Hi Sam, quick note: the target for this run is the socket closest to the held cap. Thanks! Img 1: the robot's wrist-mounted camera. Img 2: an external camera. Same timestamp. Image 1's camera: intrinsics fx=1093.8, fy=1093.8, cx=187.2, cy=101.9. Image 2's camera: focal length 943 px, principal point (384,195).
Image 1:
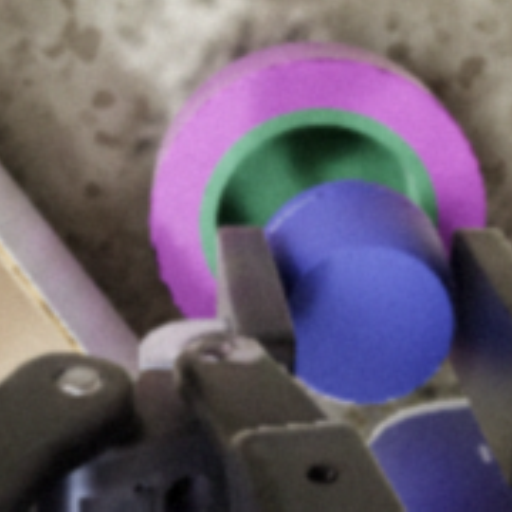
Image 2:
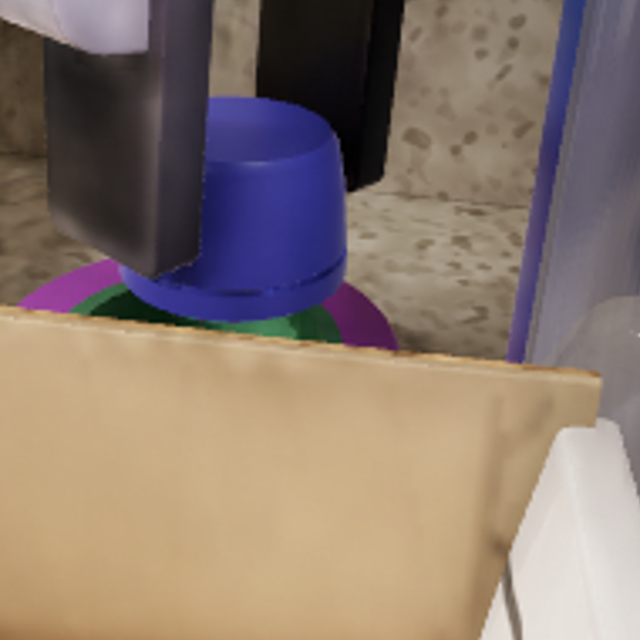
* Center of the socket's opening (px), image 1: (318,223)
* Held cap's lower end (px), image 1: (347,268)
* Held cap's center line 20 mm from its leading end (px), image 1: (366,321)
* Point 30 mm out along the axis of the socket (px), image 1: (342,295)
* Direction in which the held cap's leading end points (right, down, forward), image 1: [0.00, -0.25, 0.97]
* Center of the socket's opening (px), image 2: (199,338)
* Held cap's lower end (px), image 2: (235,268)
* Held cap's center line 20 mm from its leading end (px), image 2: (237,137)
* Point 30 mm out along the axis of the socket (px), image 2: (201,148)
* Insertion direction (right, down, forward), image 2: [-0.09, 0.91, 0.41]
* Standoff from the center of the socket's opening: 11.8 mm
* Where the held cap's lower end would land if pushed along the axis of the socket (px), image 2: (233,338)
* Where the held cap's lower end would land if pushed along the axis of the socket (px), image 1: (337,241)

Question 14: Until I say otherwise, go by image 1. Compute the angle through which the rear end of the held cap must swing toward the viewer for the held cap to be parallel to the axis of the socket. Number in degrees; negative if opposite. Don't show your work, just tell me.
0

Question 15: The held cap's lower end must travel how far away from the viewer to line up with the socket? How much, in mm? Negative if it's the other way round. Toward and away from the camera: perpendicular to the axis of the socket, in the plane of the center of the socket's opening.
-4.4

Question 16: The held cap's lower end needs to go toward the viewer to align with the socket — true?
Yes

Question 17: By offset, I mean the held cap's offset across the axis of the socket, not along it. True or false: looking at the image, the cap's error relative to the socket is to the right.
True

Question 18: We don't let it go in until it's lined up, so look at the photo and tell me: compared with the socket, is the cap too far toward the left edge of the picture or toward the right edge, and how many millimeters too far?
Toward the right edge, 2.1 mm

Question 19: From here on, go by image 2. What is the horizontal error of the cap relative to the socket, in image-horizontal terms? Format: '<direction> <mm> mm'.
right 4.9 mm

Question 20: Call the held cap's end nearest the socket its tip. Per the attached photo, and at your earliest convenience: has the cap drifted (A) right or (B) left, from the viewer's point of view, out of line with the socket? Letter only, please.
A
